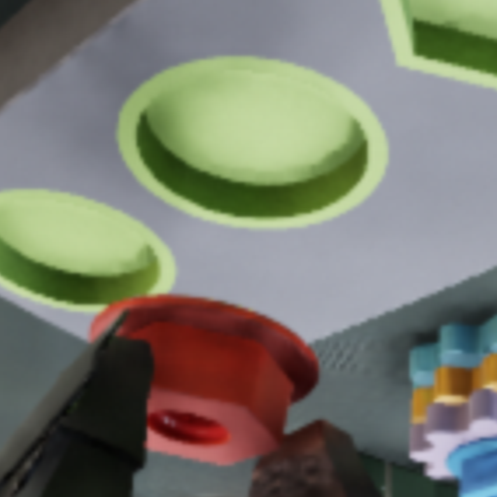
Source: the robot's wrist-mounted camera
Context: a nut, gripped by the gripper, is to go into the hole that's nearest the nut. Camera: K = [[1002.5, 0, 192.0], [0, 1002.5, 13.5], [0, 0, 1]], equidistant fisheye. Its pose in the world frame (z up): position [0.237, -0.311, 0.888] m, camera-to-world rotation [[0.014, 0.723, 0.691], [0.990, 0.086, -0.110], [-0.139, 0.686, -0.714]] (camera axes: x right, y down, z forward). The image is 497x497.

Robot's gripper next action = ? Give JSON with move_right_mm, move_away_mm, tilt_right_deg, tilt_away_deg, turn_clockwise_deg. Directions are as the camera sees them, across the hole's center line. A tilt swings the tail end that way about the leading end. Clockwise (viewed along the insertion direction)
{"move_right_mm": 2.8, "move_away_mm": -6.3, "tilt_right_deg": 3, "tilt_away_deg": -1, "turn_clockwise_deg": 0}
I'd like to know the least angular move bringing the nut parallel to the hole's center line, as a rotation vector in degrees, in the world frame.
[-3, 0, 0]
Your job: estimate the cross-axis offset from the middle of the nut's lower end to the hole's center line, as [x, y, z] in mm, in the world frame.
[-6.1, 3.2, 0.0]
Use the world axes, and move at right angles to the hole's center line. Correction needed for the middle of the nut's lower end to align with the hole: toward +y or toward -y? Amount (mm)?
+y, 3 mm
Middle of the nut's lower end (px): (204, 351)
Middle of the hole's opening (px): (251, 151)
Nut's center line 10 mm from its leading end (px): (191, 411)
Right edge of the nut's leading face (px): (319, 372)
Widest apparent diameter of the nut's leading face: 232 px
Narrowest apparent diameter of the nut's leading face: 101 px
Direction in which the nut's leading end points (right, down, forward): [0.20, -0.68, 0.70]
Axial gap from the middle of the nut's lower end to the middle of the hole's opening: 34 mm
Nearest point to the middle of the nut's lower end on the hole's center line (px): (226, 334)
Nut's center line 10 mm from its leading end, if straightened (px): (195, 411)
